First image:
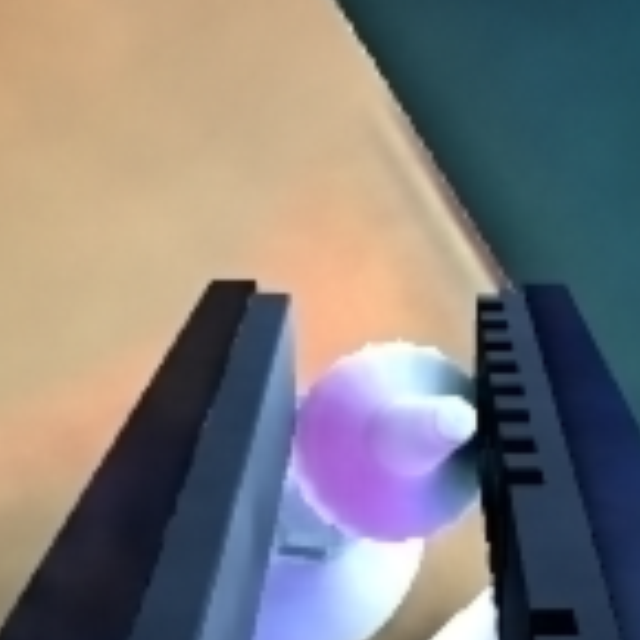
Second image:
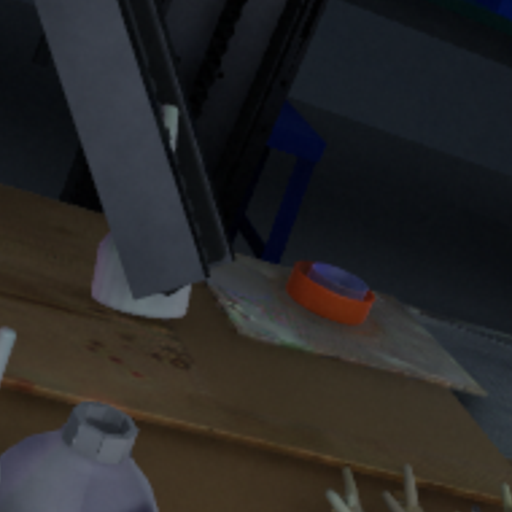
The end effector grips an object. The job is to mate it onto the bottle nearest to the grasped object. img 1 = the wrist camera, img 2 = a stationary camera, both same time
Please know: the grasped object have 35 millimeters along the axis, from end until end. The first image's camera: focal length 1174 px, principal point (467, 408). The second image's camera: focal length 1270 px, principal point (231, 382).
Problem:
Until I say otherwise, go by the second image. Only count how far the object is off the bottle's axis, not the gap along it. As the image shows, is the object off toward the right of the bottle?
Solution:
No
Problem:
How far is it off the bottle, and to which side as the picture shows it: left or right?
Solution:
2.3 mm to the left
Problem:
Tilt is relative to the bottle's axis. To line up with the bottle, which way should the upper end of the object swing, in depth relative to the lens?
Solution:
Toward the lens
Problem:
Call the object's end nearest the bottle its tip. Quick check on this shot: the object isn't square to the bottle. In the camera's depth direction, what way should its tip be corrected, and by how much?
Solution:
Away from the camera, 2°
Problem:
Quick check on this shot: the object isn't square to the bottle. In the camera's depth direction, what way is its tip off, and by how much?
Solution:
Toward the camera, 2°
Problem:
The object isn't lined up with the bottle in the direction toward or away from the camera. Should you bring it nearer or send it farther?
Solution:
Farther
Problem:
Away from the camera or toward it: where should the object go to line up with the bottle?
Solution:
Away from it
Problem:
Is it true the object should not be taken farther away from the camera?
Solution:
No
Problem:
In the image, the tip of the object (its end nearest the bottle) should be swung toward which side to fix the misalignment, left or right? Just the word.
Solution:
left
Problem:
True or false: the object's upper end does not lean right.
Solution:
true
